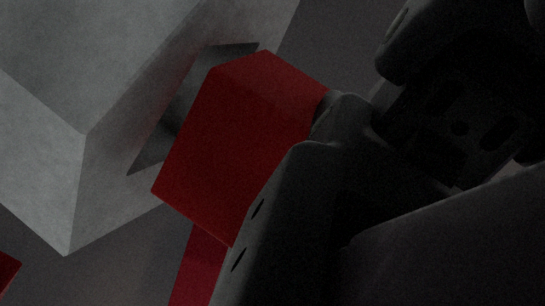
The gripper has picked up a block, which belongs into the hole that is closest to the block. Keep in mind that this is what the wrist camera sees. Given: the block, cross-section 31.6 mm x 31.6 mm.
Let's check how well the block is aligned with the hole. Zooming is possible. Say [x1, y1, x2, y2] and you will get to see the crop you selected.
[100, 0, 340, 240]
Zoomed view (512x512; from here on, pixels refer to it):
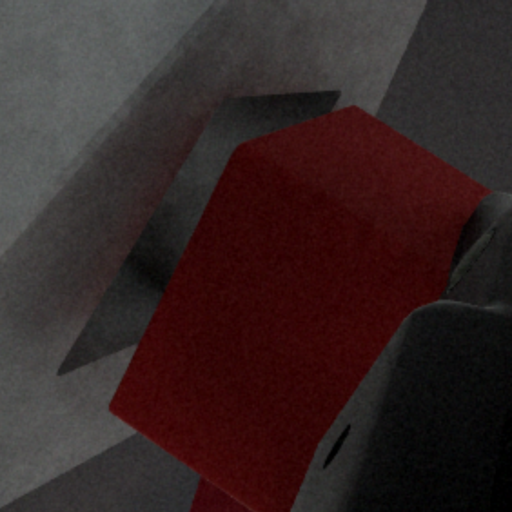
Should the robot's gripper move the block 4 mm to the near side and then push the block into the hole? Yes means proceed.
No. That move goes the wrong way. Swing the block's rear end 4 degrees toward the bottom of the picture, pivoting on its leading end. Twist it 5 degrees clockwise, as seen from its rear end. Shift the block 4 mm to the far side. Then push it straight in.
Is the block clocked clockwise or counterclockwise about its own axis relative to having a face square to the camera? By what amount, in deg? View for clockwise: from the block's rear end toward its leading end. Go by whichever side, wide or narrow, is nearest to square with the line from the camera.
Counterclockwise, 24 degrees
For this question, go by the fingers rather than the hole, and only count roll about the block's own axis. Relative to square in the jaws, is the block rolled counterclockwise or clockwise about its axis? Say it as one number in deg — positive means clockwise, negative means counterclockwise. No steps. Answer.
-9
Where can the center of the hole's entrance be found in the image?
[208, 224]
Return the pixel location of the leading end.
[236, 249]
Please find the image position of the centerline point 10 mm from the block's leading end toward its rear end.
[315, 301]
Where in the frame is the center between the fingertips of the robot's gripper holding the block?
[462, 414]
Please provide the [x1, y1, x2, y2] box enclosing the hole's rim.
[52, 89, 344, 378]
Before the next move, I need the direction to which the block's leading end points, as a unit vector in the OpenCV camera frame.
[-0.83, -0.54, 0.15]
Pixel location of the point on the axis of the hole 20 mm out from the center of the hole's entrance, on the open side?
[353, 336]
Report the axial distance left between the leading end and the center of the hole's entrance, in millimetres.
5 mm
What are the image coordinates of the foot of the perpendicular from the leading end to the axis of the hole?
[246, 253]
